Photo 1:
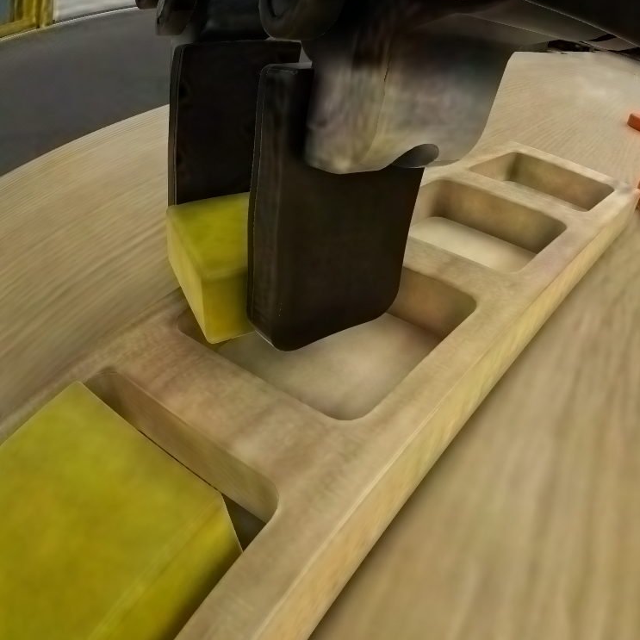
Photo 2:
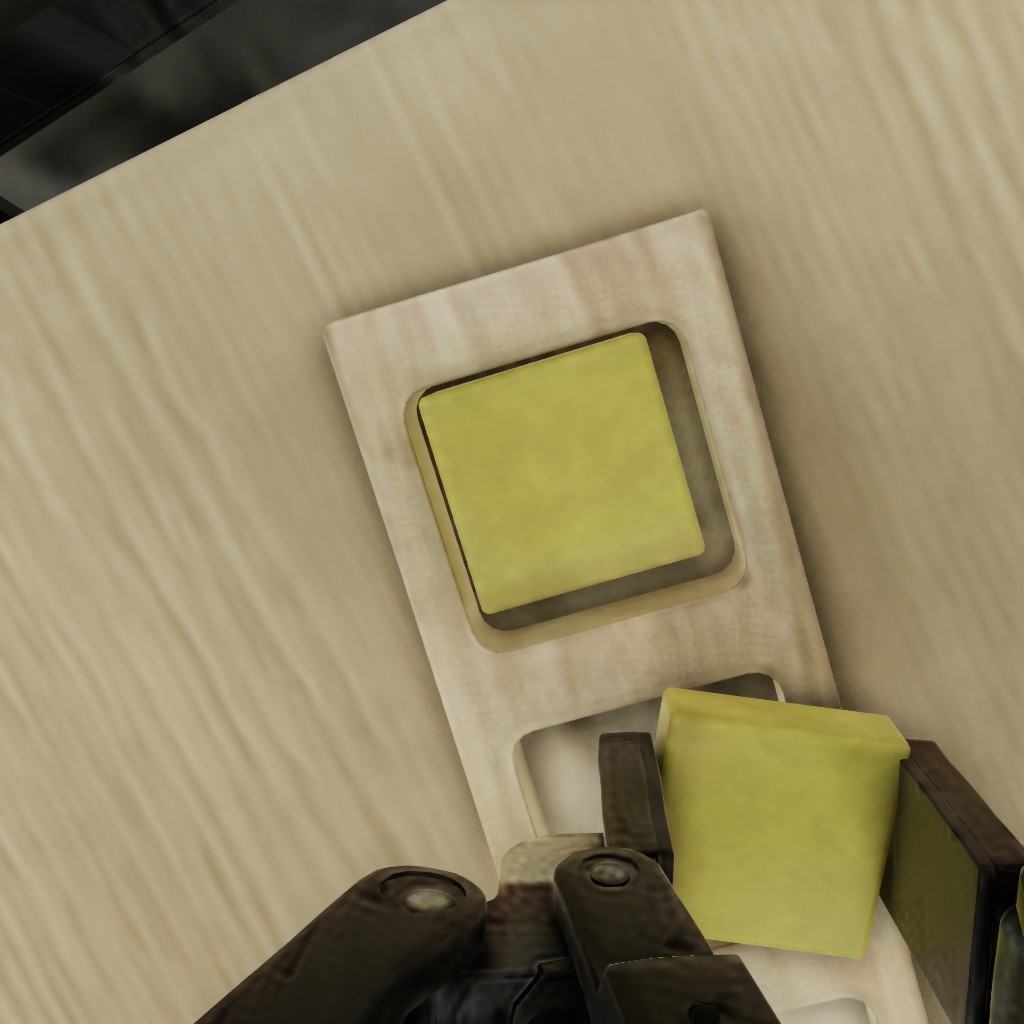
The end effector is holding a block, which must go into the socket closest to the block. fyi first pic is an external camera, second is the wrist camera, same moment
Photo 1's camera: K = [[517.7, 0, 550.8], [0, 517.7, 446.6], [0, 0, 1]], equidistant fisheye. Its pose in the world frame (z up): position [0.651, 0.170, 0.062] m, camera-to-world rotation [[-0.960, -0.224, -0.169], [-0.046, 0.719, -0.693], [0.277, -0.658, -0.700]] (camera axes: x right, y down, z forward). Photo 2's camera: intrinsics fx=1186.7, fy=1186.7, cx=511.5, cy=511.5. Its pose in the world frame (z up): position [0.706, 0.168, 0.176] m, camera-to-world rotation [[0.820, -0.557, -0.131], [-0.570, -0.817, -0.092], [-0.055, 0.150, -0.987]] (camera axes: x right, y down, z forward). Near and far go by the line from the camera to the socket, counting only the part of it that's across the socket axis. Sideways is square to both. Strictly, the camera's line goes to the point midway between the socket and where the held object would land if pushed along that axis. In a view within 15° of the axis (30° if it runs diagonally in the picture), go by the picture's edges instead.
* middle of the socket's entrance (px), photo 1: (328, 306)
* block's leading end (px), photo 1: (272, 277)
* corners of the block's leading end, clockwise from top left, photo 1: (167, 261), (318, 231), (396, 300), (208, 348)
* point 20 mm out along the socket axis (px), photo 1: (334, 191)
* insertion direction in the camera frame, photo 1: [-0.28, 0.66, 0.70]
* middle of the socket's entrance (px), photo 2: (676, 828)
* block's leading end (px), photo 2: (756, 803)
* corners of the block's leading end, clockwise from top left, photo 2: (663, 683), (890, 713), (846, 918), (628, 890)
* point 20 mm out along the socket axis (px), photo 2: (689, 893)
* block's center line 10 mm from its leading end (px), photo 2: (770, 838)
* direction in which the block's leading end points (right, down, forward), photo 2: [0.02, -0.22, 0.98]
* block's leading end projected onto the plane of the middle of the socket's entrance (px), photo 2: (754, 798)
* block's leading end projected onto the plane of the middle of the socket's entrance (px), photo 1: (273, 286)
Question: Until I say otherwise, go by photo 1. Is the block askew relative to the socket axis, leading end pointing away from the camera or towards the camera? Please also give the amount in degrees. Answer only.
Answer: 4° towards
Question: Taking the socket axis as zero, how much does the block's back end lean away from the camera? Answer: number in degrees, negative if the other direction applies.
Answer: +4
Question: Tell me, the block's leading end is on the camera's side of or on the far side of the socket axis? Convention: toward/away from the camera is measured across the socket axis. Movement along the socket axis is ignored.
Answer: far side
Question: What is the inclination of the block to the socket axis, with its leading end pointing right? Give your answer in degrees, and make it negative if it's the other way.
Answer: -2
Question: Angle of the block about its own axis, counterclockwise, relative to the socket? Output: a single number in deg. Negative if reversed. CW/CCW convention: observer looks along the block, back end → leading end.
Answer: -24
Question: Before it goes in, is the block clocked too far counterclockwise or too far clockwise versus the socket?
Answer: clockwise
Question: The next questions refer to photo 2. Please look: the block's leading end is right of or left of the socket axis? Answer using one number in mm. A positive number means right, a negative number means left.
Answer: +12
